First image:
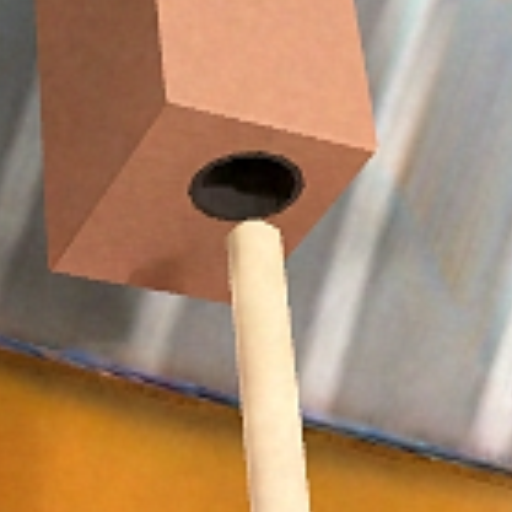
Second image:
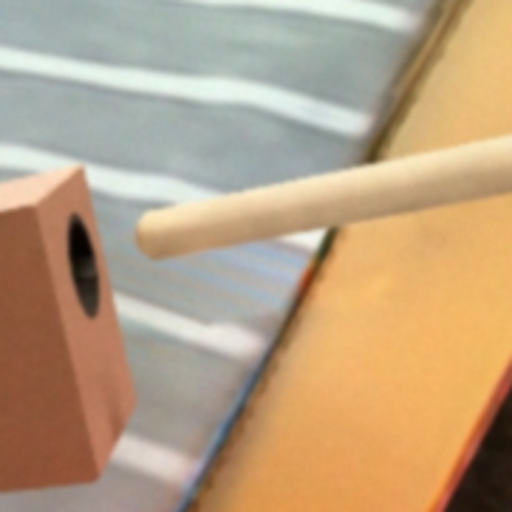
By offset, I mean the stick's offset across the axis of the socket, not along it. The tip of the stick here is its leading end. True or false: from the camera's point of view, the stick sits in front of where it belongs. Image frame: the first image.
True
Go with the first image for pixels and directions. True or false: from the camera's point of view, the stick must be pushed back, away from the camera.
True
